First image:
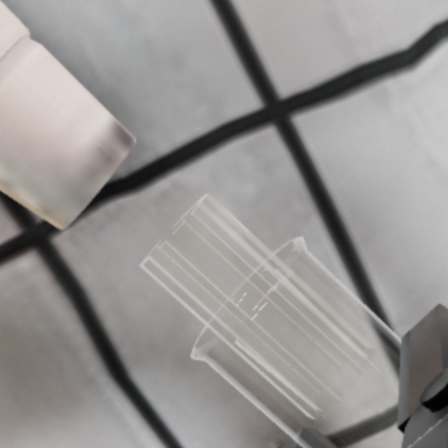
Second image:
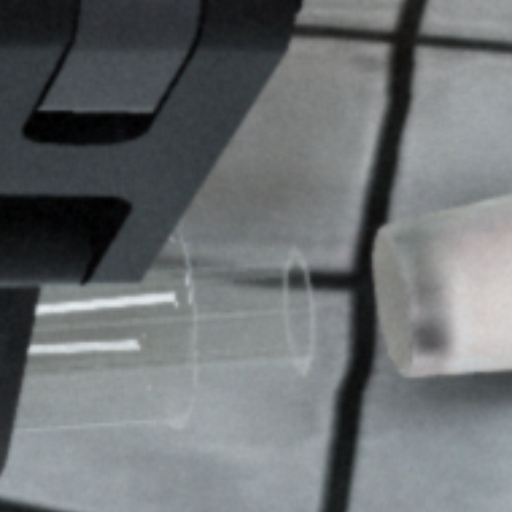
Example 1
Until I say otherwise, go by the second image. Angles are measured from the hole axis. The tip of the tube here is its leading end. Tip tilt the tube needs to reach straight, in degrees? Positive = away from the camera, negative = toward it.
-2°
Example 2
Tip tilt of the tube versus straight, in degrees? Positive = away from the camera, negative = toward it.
+2°
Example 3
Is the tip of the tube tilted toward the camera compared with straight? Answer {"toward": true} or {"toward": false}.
{"toward": false}
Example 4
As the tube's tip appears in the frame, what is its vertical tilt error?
Tip tilted down
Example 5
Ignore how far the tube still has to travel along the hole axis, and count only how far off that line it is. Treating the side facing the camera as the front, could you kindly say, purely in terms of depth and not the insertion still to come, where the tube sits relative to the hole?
In front of it
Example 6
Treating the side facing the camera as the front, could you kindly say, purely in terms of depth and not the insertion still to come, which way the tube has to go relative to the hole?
Toward the back
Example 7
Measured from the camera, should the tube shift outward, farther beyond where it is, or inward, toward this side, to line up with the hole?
Outward
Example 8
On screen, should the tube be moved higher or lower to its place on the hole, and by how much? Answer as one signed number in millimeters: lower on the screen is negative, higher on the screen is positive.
-0.6 mm
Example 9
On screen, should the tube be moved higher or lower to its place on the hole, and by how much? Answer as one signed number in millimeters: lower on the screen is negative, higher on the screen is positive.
-0.6 mm
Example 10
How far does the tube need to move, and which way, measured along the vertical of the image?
0.6 mm toward the bottom
